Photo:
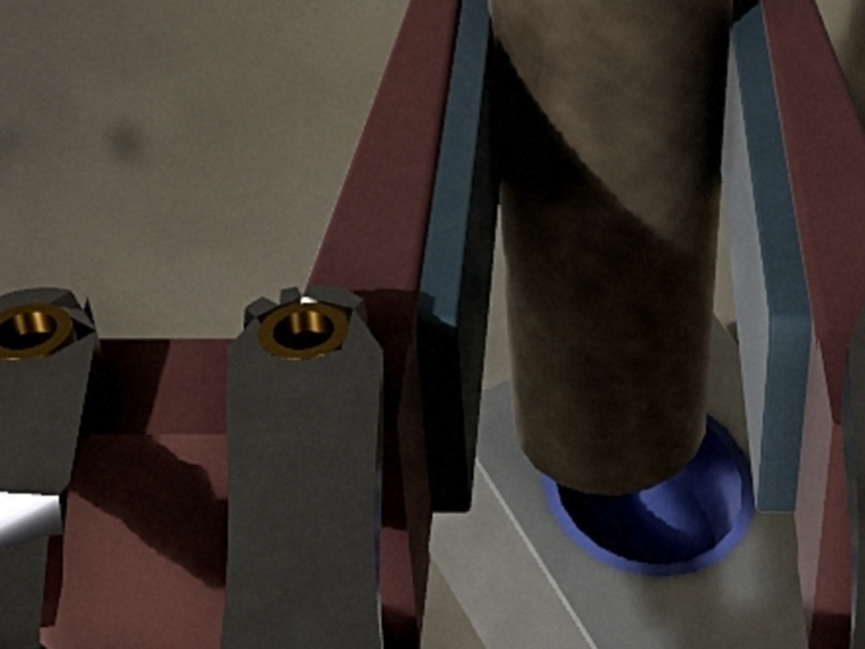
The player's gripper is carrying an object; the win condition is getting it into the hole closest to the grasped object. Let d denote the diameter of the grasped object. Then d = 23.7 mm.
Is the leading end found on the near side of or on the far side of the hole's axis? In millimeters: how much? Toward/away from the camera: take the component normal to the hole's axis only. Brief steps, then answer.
Leading end at (609, 425), hole at (649, 479)
Gap along the axis ≈ 17.9 mm
Pushed straight in, it lands at (586, 499)
Its miss has a component of 39.1 px to the near side
Scale that way ≈ 6.3 px/mm
Offset = 39.1 / 6.3 = 6.2 mm
So: 6.2 mm to the near side
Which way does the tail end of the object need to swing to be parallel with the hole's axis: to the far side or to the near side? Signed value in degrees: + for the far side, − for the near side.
-1
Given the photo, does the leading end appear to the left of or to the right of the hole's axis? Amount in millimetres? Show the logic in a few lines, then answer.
Leading end at (609, 425), hole at (649, 479)
Gap along the axis ≈ 17.9 mm
Pushed straight in, it lands at (586, 499)
Its miss has a component of 52.9 px left
Scale that way ≈ 7.48 px/mm
Offset = 52.9 / 7.48 = 7.1 mm
So: 7.1 mm left
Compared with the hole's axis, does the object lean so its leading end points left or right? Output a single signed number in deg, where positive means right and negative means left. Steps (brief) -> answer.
Leading end at (609, 425)
50 mm back along its center line: (610, 128)
If it were straight, that would be at (695, 154)
The difference has a component of 89.3 px left
At about 9.82 px/mm, that's 89.3 / 9.82 = 9.1 mm
Its tail end leans asin(9.1 / 50) = 10° that way, so its leading end points right
So: +10
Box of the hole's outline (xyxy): [556, 401, 741, 563]
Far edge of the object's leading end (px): (634, 356)
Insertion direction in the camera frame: [-0.15, 0.62, 0.77]
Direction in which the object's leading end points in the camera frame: [0.02, 0.67, 0.74]
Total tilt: 11°
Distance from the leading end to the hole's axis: 9.4 mm
